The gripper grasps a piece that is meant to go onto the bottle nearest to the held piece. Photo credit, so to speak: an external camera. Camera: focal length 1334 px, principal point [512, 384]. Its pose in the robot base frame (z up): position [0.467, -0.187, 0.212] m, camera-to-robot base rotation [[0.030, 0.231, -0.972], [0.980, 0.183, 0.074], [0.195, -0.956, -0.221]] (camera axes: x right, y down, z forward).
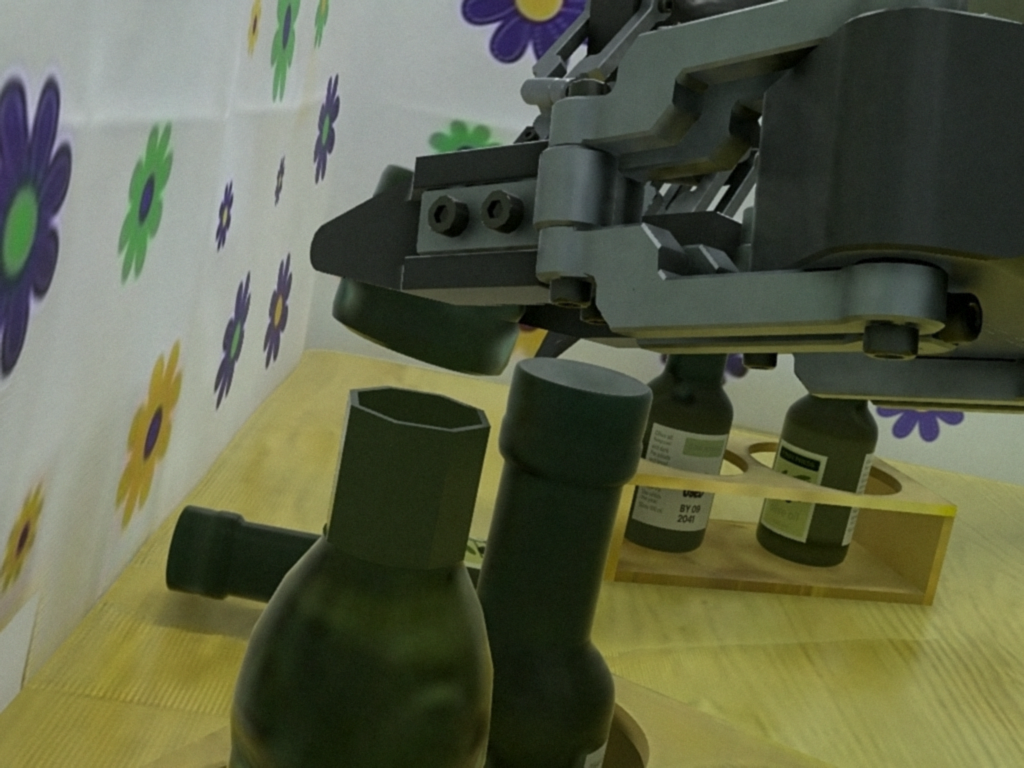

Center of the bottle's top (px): [419, 407]
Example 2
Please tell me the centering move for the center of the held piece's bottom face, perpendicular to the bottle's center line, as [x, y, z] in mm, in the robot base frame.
[-2.5, 2.5, 0.0]
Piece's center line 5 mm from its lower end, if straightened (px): [420, 321]
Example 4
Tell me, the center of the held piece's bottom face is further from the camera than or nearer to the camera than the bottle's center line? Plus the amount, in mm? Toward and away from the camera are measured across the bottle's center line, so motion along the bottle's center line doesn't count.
2.5 mm nearer
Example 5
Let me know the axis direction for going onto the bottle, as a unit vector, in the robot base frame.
[0.00, 0.00, -1.00]
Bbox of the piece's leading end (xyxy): [329, 317, 500, 381]
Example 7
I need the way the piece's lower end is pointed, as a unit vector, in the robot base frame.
[0.09, -0.15, -0.98]
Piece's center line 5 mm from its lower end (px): [425, 321]
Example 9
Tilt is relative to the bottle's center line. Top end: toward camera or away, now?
away
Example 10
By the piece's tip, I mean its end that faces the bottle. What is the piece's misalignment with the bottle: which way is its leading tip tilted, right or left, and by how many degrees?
Left, 9 degrees
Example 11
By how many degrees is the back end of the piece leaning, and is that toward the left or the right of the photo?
9°, toward the right.
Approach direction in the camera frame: [-0.20, 0.96, 0.22]
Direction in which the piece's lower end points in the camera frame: [-0.34, 0.93, 0.12]
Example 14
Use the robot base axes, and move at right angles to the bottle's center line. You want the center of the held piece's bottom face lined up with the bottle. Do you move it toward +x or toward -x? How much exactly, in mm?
2.5 mm -x
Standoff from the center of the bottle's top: 10.8 mm
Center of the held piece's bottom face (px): [415, 349]
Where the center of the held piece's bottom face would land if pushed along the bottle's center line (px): [404, 408]
